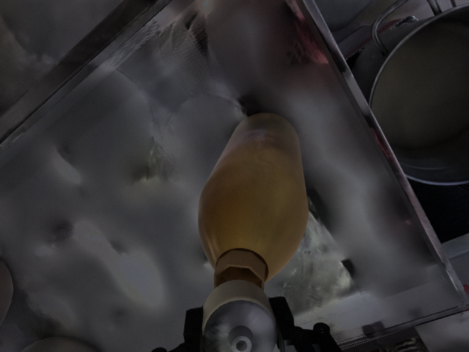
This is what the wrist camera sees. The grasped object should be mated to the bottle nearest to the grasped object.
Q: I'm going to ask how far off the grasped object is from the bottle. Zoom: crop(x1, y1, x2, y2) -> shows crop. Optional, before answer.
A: crop(160, 192, 320, 352)
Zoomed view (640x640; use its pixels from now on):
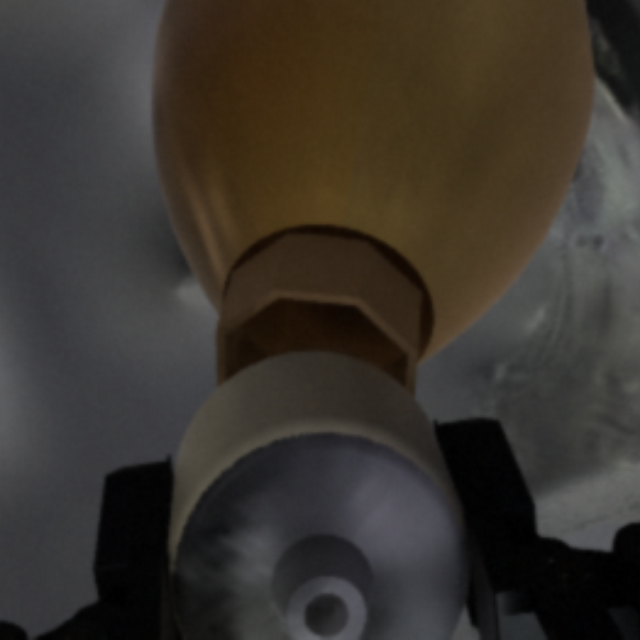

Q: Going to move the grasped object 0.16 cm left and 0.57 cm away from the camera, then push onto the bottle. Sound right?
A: Not yet. That move goes the wrong way. Swing the grasped object's rear end 7.4° left and 22.5° away from the camera, pivoting on its leading end. Move the grasped object 0.16 cm left and 0.57 cm toward the camera. Then push it straight on.
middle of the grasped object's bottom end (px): x=309, y=480
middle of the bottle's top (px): x=315, y=374
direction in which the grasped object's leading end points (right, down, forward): [-0.05, -0.03, 1.00]
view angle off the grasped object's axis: 26.3°
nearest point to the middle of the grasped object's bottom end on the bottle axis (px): x=302, y=447
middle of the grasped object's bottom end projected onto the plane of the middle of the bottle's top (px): x=320, y=405
